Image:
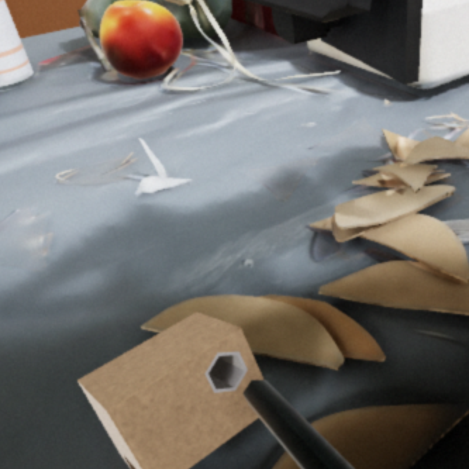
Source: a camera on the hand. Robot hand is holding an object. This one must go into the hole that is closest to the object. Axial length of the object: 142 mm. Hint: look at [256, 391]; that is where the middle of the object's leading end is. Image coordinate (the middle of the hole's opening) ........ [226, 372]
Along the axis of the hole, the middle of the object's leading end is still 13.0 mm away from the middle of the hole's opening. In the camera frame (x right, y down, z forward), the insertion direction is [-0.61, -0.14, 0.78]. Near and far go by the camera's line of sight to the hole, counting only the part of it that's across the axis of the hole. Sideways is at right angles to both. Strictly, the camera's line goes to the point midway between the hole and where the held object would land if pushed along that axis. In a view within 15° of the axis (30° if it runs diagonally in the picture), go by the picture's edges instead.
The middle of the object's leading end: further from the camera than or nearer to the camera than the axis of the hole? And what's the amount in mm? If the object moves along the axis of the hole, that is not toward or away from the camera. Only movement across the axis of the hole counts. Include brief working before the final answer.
Leading end at [256, 391], hole at [226, 372]
Gap along the axis ≈ 13.0 mm
Pushed straight in, it lands at [236, 381]
Its miss has a component of 12.7 px further from the camera
Scale that way ≈ 2.71 px/mm
Offset = 12.7 / 2.71 = 4.7 mm
Final answer: 4.7 mm further
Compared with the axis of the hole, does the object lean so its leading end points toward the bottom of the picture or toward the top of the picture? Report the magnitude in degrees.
9° up
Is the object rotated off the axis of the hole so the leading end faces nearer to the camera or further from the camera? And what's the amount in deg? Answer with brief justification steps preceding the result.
Leading end at [256, 391]
30 mm back along its center line: [294, 434]
If it were straight, that would be at [314, 422]
The difference has a component of 10.7 px nearer to the camera
At about 2.99 px/mm, that's 10.7 / 2.99 = 3.6 mm
Its tail end leans asin(3.6 / 30) = 7° that way, so its leading end points further from the camera
Final answer: 7° further
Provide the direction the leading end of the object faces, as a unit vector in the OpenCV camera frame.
[-0.45, -0.22, 0.87]
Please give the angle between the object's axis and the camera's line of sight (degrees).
29
